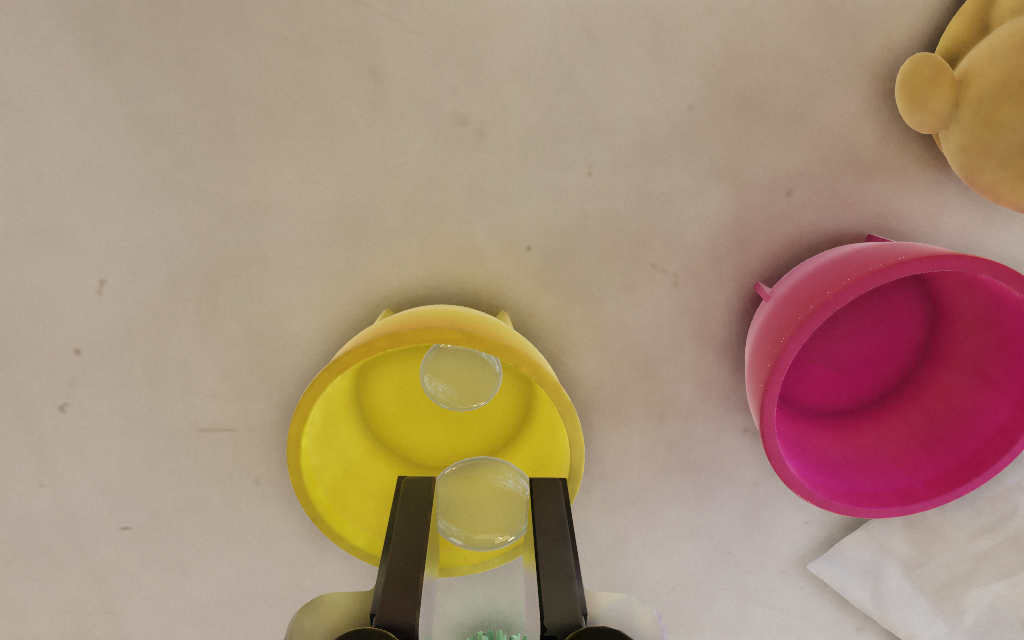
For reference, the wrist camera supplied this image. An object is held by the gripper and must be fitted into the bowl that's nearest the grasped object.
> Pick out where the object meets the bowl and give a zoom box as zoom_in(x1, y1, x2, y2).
zoom_in(260, 80, 820, 640)
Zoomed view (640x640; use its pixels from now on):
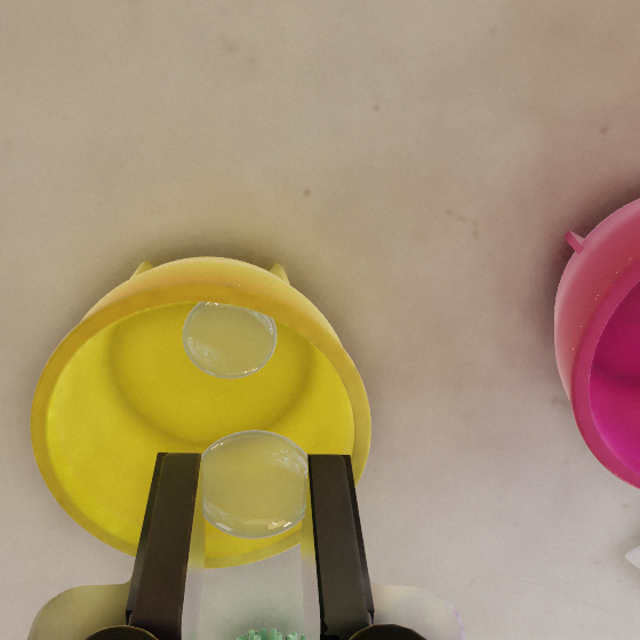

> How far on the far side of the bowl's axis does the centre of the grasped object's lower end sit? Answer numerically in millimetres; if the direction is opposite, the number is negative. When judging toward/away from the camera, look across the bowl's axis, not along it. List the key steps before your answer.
Leading end at (254, 474), bowl at (202, 440)
Gap along the axis ≈ 5.9 mm
Pushed straight in, it lands at (254, 452)
Its miss has a component of 10.6 px farther from the camera
Scale that way ≈ 4.71 px/mm
Offset = 10.6 / 4.71 = 2.3 mm
Answer: 2.3
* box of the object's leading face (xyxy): [196, 425, 313, 520]
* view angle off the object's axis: 38°
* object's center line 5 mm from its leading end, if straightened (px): (254, 493)
